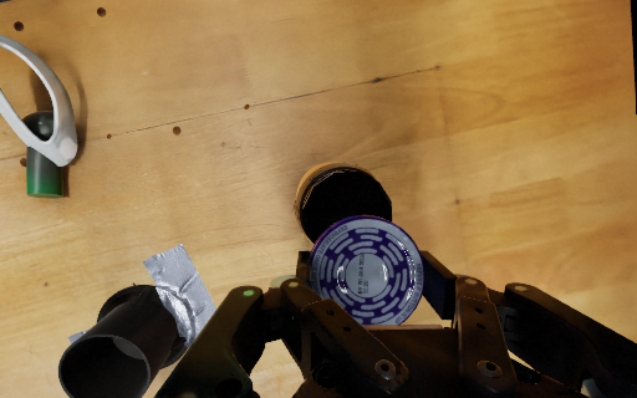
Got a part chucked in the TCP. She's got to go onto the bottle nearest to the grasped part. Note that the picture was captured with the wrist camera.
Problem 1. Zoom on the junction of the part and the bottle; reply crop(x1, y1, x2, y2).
crop(220, 130, 480, 390)
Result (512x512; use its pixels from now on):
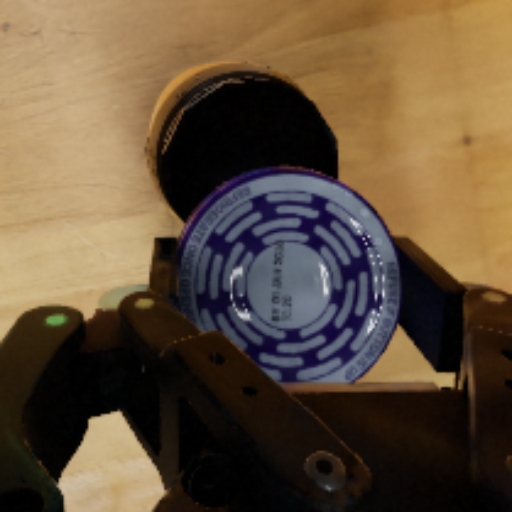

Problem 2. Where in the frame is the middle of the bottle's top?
[252, 170]

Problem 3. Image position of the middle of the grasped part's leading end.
[283, 279]

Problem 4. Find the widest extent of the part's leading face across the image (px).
228 px

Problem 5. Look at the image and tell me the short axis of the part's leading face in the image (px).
223 px

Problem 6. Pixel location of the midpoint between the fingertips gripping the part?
[274, 256]

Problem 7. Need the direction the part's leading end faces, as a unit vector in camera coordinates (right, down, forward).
[-0.03, 0.05, 1.00]

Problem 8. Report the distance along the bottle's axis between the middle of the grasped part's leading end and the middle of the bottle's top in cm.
Hard to tell from nearly end-on: probably 1.4 to 3.3 cm. A side view would settle it.

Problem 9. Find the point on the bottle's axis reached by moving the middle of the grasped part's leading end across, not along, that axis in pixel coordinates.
[266, 185]

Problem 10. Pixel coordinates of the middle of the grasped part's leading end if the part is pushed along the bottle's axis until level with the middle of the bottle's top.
[267, 252]

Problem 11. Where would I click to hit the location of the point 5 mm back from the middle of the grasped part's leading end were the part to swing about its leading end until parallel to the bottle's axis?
[287, 285]

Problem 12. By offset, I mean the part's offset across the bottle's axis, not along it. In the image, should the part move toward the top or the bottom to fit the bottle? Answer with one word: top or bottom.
top

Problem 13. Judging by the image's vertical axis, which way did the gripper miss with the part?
Down

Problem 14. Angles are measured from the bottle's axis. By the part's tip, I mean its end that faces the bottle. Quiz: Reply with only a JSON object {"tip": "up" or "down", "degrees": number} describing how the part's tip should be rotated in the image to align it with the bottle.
{"tip": "up", "degrees": 10}

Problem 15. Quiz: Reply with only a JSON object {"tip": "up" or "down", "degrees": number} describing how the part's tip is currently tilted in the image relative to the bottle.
{"tip": "down", "degrees": 10}
